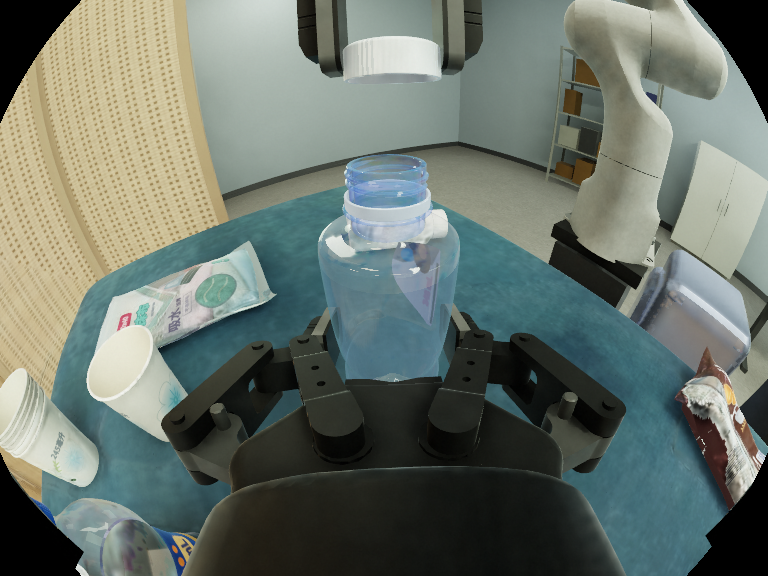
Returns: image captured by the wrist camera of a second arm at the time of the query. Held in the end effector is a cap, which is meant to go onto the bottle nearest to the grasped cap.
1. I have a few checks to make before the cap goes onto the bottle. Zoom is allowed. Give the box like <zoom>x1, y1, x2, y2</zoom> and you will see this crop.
<zoom>270, 0, 490, 220</zoom>
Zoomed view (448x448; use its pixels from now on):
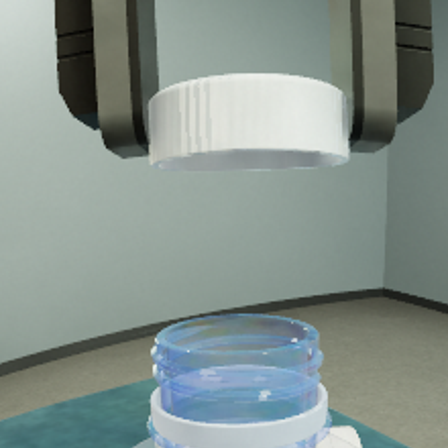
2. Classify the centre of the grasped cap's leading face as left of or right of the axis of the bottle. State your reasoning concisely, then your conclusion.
Lower end at [249, 161], bottle at [236, 331]
Gap along the axis ≈ 29.2 mm
Pushed straight on, it lands at [254, 326]
Its miss has a component of 17.4 px right
Scale that way ≈ 5.85 px/mm
Offset = 17.4 / 5.85 = 3.0 mm
Answer: Right
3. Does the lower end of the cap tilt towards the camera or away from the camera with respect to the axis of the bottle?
Towards
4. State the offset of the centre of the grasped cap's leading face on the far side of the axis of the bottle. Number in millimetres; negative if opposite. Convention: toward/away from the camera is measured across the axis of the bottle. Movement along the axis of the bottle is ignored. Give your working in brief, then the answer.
Lower end at [249, 161], bottle at [236, 331]
Gap along the axis ≈ 29.2 mm
Pushed straight on, it lands at [254, 326]
Its miss has a component of 4.2 px away from the camera
Scale that way ≈ 1.38 px/mm
Offset = 4.2 / 1.38 = 3.0 mm
Answer: 3.0
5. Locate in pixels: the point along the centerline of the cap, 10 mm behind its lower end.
[247, 105]
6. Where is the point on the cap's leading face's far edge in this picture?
[248, 170]
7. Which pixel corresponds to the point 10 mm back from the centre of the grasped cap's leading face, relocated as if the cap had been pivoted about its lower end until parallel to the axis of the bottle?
[247, 104]
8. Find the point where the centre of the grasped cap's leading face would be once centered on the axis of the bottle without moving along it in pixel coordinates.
[230, 161]
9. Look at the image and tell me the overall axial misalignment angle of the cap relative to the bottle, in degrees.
5
